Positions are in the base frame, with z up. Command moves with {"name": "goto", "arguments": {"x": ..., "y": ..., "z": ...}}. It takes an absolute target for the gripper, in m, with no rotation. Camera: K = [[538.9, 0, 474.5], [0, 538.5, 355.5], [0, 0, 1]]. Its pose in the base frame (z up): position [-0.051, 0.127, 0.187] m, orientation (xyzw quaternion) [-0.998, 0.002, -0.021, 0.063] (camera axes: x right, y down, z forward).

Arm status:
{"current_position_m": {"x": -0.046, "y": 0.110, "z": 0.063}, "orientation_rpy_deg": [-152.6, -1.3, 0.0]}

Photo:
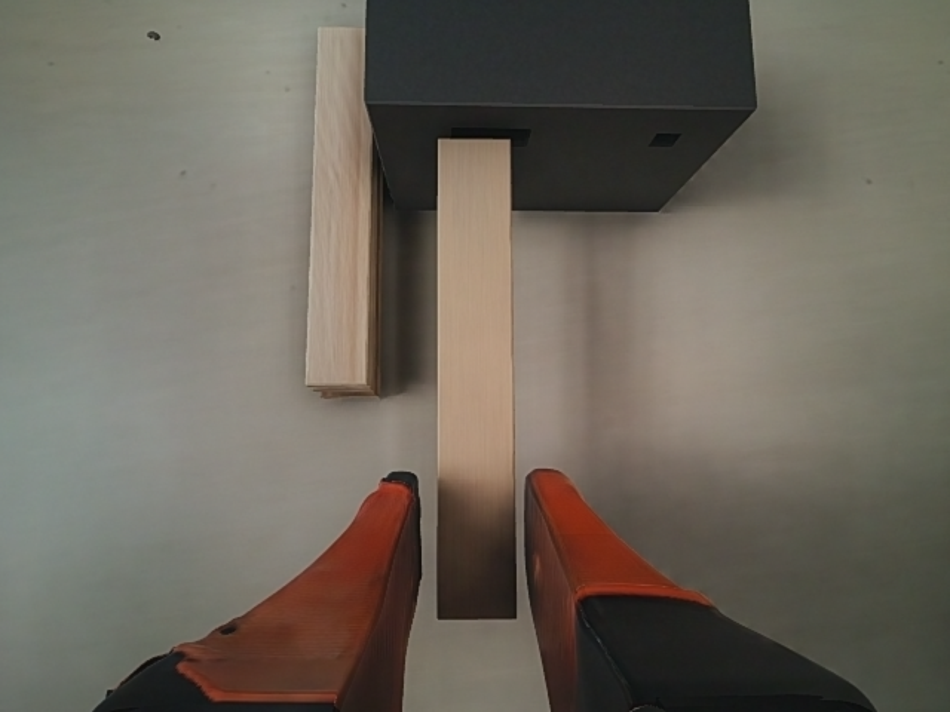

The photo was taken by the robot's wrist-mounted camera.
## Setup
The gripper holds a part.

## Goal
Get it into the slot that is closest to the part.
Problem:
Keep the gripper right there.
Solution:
{"name": "goto", "arguments": {"x": -0.046, "y": 0.110, "z": 0.063}}
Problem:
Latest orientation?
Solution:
[-152.6, -1.3, 0.0]
